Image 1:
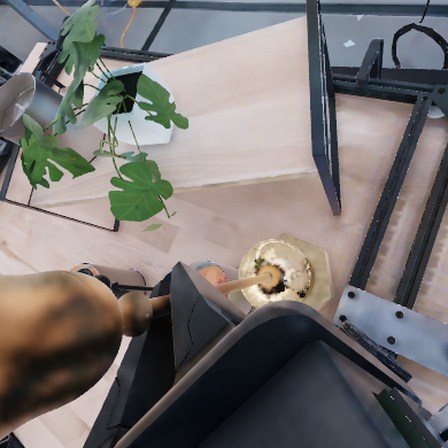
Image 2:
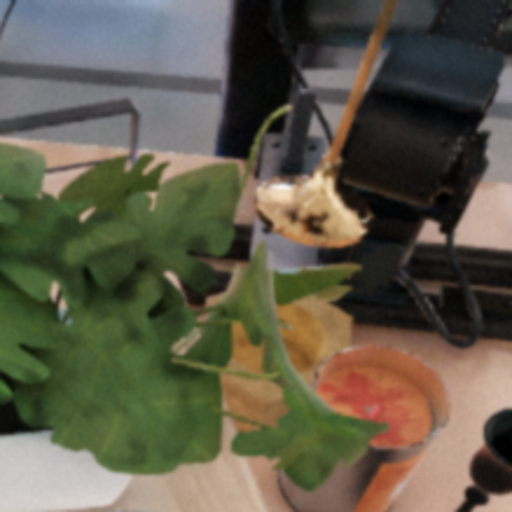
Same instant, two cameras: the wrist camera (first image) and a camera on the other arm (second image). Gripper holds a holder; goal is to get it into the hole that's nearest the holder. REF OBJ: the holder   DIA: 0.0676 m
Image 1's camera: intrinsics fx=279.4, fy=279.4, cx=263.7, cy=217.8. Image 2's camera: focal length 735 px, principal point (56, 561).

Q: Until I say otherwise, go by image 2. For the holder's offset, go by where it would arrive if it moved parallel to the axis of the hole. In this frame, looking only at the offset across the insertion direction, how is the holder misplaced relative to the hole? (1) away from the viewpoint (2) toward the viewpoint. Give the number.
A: 1
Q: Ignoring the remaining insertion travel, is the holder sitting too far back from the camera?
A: Yes.
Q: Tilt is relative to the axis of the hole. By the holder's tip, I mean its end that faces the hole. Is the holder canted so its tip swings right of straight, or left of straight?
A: Left
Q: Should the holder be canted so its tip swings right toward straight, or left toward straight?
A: Right
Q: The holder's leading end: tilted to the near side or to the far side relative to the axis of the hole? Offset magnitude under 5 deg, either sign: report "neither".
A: Near side
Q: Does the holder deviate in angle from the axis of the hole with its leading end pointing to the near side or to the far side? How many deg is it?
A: Near side, 8.9 deg
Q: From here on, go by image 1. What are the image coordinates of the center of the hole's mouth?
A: (287, 276)
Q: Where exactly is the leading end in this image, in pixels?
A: (274, 275)
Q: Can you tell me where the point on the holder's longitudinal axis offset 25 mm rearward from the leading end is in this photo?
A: (268, 276)
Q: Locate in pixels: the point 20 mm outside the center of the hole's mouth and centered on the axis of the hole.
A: (283, 275)
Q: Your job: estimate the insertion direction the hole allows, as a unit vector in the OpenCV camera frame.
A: [0.31, 0.28, 0.91]
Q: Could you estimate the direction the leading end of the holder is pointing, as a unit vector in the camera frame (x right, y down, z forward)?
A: [0.22, 0.15, 0.96]
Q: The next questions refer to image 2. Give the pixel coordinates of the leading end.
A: (311, 213)
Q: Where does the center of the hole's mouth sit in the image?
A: (274, 336)
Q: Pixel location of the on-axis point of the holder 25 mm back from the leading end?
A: (327, 170)
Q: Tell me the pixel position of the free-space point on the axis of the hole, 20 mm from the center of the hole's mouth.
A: (280, 314)
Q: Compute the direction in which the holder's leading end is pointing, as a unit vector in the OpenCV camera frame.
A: [-0.07, 0.56, 0.83]
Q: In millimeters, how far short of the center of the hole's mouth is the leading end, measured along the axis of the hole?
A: 88 mm
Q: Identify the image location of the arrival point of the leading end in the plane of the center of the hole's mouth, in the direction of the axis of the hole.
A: (278, 325)
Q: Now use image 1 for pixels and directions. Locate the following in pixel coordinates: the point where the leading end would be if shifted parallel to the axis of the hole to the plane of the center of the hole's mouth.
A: (294, 281)
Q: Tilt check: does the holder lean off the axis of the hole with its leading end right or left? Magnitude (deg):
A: Left, 5.3 deg
